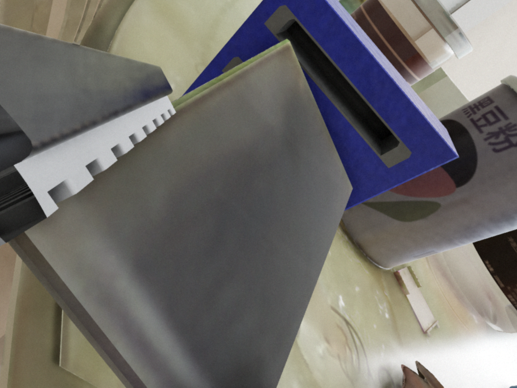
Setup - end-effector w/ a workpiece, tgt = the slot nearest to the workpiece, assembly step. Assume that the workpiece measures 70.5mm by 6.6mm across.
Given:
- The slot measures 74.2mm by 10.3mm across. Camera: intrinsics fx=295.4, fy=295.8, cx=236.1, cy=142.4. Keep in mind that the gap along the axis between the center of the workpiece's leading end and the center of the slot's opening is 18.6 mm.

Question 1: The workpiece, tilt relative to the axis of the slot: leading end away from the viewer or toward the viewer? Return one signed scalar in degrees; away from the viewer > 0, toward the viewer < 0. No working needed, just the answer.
-7
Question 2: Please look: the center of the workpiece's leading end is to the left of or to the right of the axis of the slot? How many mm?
left, 2 mm
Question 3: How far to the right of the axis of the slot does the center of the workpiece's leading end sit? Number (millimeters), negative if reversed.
-2
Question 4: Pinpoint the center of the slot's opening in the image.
(338, 88)
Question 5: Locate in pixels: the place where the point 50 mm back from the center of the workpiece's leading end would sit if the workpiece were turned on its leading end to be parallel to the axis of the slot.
(283, 182)
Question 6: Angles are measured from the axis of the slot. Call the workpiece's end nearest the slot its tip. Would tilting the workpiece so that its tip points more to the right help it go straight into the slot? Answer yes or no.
no
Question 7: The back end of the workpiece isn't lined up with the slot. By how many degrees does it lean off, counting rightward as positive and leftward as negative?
-4°
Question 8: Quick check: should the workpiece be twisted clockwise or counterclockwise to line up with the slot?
counterclockwise
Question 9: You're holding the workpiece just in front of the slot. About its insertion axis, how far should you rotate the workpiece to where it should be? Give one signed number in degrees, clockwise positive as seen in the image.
-18°
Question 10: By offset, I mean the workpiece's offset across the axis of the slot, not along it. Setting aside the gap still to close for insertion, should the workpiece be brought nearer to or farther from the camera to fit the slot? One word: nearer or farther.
nearer
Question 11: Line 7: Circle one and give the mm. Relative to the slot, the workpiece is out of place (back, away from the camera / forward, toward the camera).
Back, away from the camera, 10 mm
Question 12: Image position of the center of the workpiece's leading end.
(317, 120)
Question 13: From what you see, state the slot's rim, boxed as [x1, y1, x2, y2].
[275, 16, 401, 155]
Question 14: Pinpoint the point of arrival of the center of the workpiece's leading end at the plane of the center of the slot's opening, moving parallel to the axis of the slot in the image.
(324, 106)
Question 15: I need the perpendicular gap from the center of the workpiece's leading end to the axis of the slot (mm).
10 mm
